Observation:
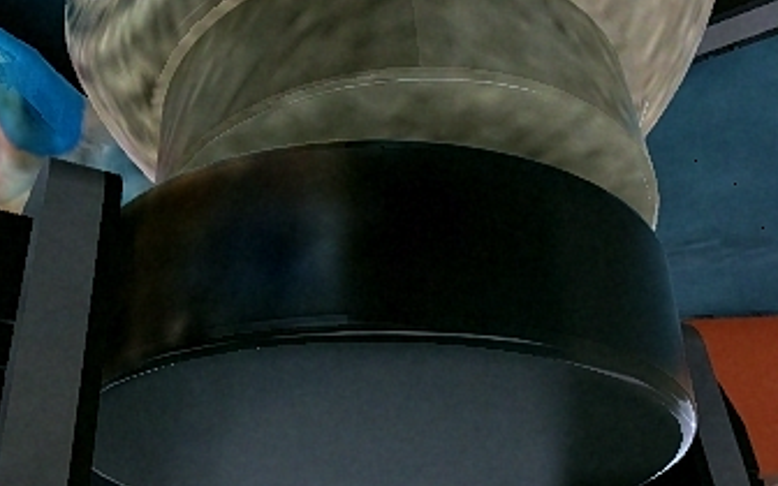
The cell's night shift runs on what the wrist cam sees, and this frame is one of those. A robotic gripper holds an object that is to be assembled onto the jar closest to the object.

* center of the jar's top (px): [401, 251]
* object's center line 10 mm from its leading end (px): [370, 381]
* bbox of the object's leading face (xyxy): [85, 132, 666, 391]
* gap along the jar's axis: 5 mm
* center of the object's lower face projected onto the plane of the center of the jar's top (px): [366, 257]

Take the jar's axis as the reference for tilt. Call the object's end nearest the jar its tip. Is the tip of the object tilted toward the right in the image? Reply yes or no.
yes

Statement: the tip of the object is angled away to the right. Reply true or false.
true

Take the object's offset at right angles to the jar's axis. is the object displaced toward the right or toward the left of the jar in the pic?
toward the left

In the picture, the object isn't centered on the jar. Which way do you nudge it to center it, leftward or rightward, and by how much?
Rightward, 4 mm

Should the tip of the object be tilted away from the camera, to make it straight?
Yes

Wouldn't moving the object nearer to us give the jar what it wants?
Yes

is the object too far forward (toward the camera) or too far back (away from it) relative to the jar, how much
too far back, 1 mm
